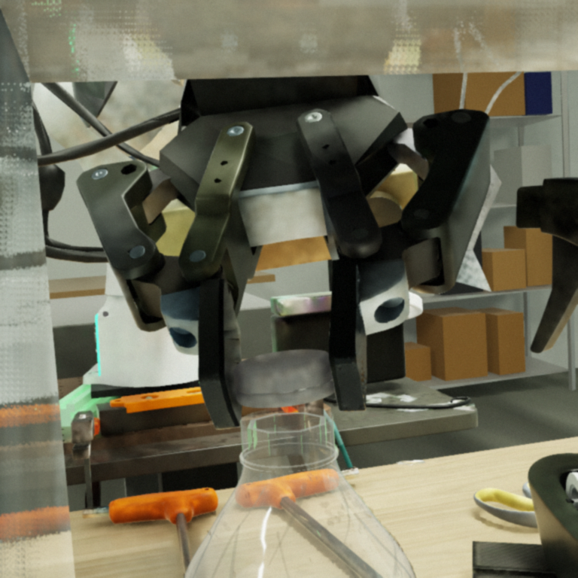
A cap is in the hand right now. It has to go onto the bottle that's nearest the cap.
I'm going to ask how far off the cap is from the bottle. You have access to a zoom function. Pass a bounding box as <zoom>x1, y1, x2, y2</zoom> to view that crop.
<zoom>220, 310, 370, 460</zoom>
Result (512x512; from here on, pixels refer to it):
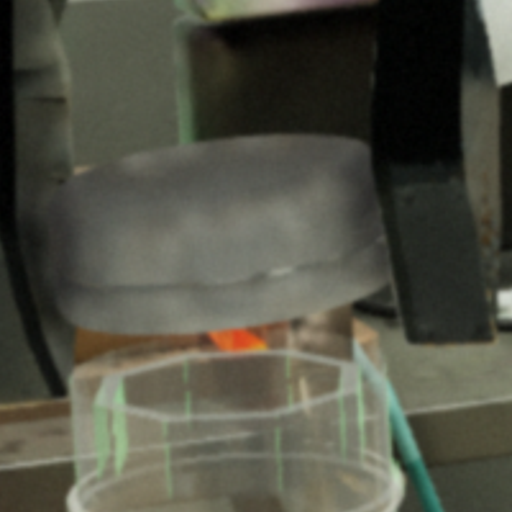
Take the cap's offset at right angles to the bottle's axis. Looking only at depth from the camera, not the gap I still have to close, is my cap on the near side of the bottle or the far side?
It's on the far side.
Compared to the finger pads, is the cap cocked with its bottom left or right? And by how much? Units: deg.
left, 1°
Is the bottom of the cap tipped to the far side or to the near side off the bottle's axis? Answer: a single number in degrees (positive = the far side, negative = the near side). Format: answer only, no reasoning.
0
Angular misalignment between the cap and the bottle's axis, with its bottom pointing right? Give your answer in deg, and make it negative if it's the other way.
+4
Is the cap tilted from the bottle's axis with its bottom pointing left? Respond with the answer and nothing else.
no
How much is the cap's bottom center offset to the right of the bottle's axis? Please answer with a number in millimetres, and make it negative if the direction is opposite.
+0.6
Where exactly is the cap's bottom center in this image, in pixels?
x=230, y=289
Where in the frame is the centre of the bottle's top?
x=228, y=383
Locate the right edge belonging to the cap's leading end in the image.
x=401, y=266
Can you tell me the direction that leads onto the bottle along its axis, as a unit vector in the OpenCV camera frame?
[0.06, 0.99, 0.09]
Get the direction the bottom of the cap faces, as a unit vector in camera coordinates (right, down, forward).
[0.13, 0.99, 0.10]
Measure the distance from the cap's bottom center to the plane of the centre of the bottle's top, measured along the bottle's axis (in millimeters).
6.7 mm
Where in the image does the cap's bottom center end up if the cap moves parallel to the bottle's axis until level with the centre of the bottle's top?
x=235, y=375
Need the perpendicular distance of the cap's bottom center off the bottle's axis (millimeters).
2.5 mm
